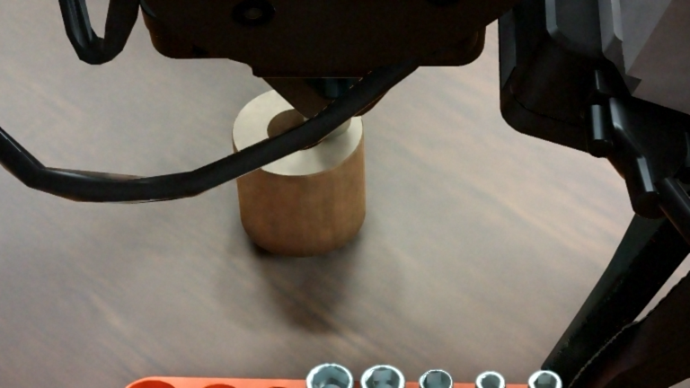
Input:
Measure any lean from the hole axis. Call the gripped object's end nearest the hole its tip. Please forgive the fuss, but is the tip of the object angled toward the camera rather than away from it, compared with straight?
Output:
No
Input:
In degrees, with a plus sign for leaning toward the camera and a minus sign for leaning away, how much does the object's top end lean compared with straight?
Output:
+14°
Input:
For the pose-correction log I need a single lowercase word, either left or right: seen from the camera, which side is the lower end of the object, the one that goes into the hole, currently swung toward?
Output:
left
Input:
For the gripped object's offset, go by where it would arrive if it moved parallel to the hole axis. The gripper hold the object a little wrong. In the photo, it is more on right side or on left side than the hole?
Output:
Right side
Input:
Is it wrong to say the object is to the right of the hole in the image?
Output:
No
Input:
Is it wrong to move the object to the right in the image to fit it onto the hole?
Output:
Yes
